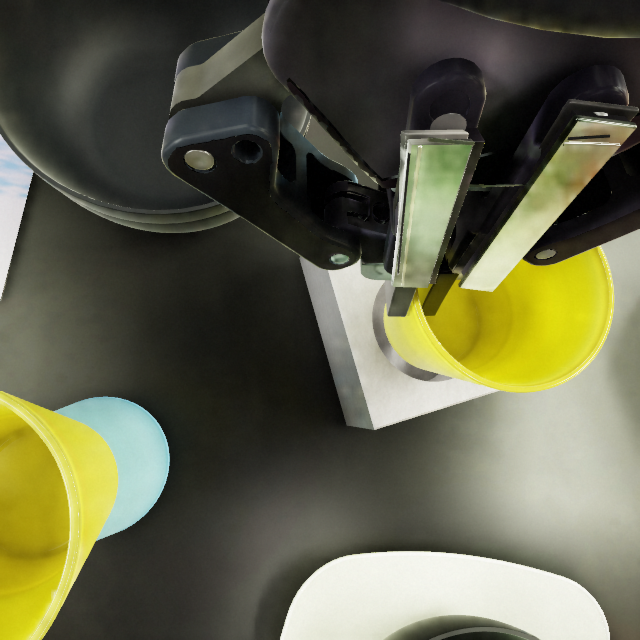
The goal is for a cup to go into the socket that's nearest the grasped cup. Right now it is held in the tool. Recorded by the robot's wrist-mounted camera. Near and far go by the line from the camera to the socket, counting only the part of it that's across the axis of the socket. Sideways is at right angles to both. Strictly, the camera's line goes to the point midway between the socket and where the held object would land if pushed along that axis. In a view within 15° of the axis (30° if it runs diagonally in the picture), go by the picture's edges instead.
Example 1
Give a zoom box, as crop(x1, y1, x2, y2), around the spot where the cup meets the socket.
crop(300, 190, 560, 450)
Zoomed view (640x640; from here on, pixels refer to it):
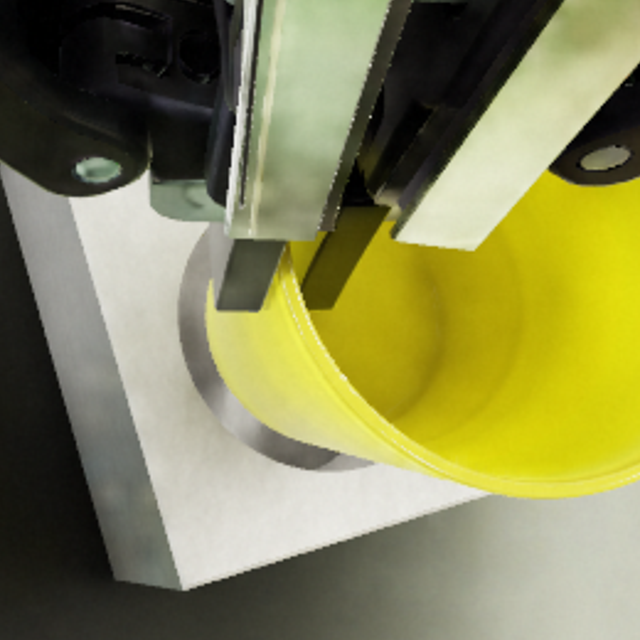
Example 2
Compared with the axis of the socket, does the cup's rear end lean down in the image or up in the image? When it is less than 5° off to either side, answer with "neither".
neither
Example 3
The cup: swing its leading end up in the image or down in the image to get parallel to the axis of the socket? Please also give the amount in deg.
0.2° down
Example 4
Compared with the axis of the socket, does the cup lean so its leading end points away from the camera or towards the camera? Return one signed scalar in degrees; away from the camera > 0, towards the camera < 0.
3.3
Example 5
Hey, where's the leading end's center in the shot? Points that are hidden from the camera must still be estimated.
(325, 321)
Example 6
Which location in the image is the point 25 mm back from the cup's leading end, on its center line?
(371, 300)
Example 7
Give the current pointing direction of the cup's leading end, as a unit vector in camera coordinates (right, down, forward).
[-0.12, 0.17, 0.98]
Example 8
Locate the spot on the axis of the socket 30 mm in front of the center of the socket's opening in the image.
(384, 293)
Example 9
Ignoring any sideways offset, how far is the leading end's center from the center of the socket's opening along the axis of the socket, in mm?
2.0 mm
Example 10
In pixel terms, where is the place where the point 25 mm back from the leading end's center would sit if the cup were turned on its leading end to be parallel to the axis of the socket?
(377, 297)
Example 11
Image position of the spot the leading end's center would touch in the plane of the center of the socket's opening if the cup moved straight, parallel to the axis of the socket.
(321, 323)
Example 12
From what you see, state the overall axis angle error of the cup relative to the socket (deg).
3.3
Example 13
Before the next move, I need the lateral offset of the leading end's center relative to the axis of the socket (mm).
0.2
